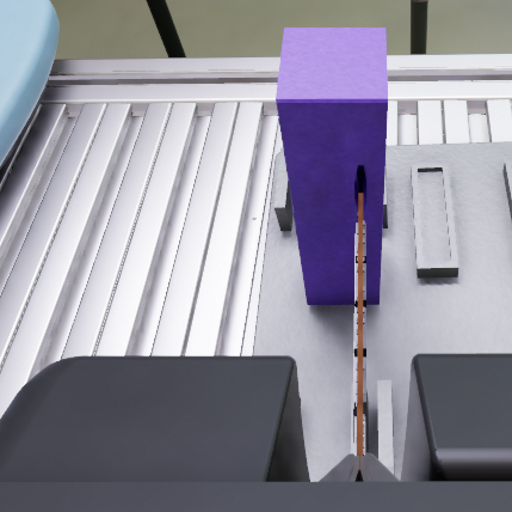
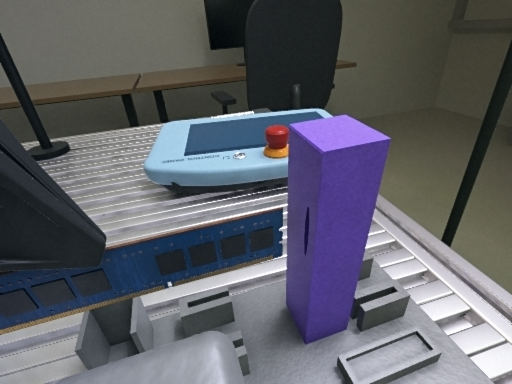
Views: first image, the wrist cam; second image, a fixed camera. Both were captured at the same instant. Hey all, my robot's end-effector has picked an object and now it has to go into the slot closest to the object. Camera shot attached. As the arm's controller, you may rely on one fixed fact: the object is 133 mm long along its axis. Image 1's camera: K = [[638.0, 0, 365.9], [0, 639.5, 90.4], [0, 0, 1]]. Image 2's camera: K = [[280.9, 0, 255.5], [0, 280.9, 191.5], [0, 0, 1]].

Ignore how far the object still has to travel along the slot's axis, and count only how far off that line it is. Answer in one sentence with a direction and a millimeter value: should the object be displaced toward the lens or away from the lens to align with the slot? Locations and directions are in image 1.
It should be displaced 3.9 mm away from the lens.
